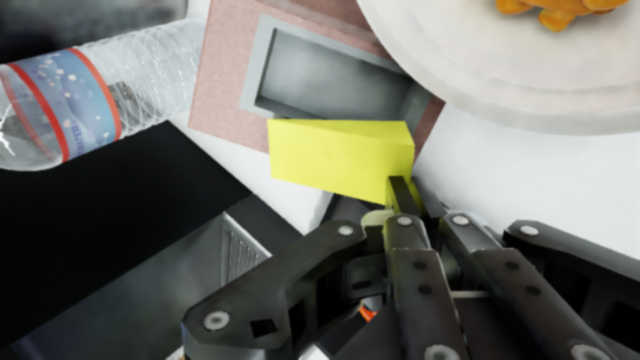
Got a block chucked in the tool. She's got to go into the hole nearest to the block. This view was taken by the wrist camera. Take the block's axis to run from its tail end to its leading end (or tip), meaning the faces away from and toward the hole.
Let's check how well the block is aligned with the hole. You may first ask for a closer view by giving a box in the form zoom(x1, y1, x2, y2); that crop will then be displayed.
zoom(200, 0, 530, 330)
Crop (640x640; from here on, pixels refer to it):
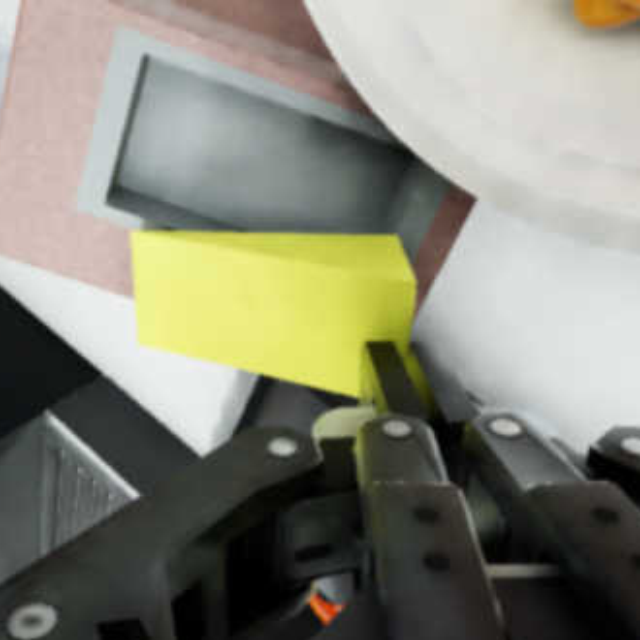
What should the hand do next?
Tilt the block's tail end 3.1° left, pivoting on its leading end. Roll it 18.0° clockwise, as seen from its tail end. Move the block 3 mm left and 25 mm towards the camera. Then push it straight in.
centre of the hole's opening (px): (262, 182)
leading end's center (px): (262, 291)
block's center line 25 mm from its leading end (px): (264, 342)
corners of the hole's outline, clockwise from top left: (143, 53), (432, 158), (366, 296), (102, 205)
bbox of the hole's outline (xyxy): [102, 53, 432, 296]
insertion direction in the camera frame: [0.07, -0.49, 0.87]
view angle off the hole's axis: 17.7°
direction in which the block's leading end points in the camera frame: [0.02, -0.48, 0.87]
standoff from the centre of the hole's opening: 6 mm
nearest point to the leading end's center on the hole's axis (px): (261, 190)
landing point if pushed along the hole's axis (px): (263, 281)
